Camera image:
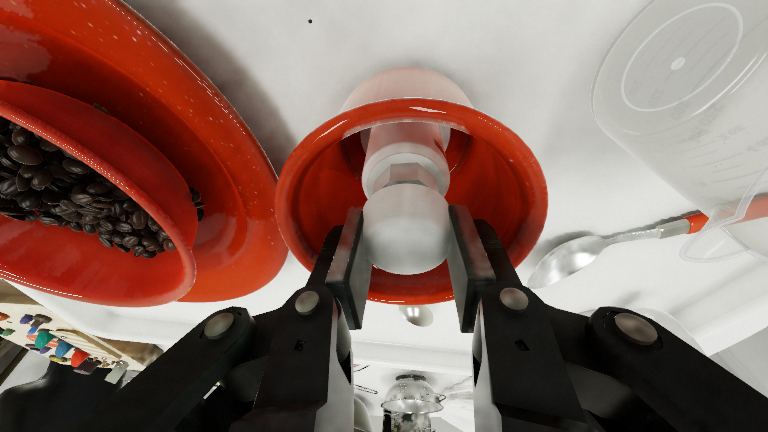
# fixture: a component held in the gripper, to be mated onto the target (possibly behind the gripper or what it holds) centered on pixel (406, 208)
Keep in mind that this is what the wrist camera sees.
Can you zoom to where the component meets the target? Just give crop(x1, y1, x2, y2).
crop(330, 140, 460, 270)
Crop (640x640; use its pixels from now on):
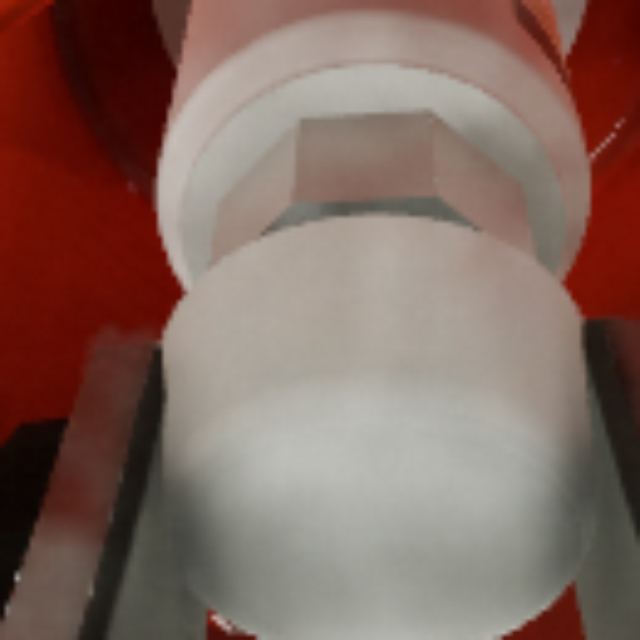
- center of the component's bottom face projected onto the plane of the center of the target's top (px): (372, 352)
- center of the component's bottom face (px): (372, 380)
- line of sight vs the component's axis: 47 degrees

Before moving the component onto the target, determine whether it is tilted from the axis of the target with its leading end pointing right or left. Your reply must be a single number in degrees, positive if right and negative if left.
0

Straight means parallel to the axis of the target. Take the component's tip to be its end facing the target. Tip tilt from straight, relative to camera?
6° toward the camera.
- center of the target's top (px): (375, 337)

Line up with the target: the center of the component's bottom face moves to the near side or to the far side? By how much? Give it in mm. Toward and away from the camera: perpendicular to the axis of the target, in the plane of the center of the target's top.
2 mm to the near side
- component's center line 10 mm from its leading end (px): (374, 485)
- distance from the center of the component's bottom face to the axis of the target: 2 mm
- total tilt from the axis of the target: 6 degrees
